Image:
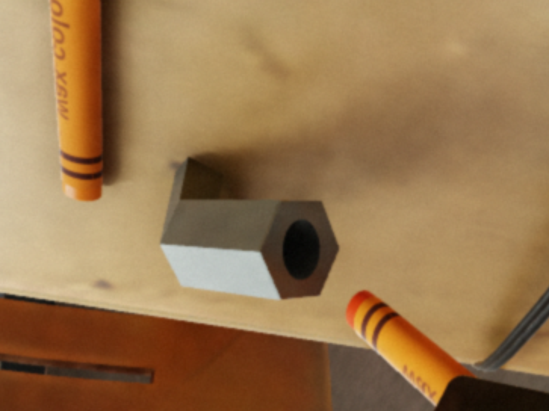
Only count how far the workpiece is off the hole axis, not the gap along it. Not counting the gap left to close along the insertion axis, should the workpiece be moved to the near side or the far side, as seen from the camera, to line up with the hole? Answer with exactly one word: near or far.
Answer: near
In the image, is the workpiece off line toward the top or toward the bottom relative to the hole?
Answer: Toward the bottom
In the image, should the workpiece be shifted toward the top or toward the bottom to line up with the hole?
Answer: Toward the top
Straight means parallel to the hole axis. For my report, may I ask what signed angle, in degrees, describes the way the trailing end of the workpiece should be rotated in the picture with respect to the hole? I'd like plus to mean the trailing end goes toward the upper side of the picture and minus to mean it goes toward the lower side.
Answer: +20°
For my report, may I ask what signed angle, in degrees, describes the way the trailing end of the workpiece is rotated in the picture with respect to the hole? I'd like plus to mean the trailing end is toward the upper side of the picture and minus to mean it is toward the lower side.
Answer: -20°
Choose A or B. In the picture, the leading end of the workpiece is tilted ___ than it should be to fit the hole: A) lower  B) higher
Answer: B
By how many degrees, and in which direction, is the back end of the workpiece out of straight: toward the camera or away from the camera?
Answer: 14°, toward the camera
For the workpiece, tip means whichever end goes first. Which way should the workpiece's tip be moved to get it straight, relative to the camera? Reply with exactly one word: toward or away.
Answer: toward
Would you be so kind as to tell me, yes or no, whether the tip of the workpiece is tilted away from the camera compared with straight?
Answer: Yes
